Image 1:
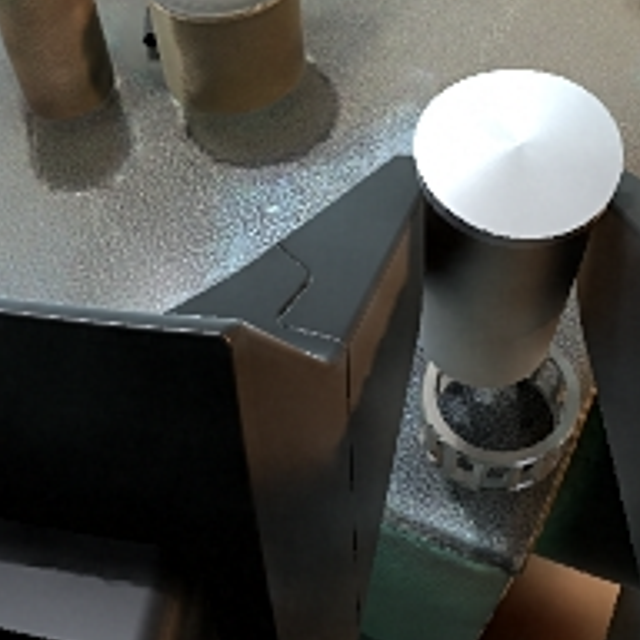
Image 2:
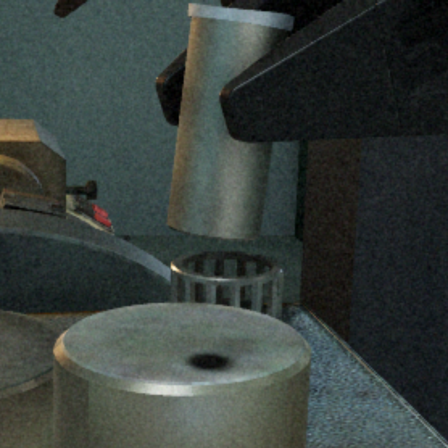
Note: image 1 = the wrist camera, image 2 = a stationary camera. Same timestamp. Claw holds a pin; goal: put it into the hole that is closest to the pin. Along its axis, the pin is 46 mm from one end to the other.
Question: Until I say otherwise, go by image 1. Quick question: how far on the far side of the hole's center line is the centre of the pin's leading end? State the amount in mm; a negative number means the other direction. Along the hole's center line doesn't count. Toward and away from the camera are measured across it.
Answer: 5.5
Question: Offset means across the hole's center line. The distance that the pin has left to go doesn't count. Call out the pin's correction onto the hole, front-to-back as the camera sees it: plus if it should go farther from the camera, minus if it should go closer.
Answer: -5.5 mm
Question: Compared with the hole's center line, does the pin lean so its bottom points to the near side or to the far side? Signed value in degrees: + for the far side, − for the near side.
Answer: 6
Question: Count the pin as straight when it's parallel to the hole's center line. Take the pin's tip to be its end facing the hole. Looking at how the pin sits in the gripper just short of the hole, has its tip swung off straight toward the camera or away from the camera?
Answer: Its tip has swung 6° away from the camera.
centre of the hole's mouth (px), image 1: [501, 391]
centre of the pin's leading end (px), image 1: [485, 327]
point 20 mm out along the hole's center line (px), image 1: [517, 326]
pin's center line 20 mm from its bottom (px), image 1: [497, 264]
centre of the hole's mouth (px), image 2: [227, 264]
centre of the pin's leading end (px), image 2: [213, 231]
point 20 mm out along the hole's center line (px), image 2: [230, 173]
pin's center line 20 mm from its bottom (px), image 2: [225, 136]
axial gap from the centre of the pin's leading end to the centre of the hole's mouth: 8.7 mm
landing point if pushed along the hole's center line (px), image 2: [212, 271]
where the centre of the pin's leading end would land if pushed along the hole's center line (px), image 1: [480, 355]
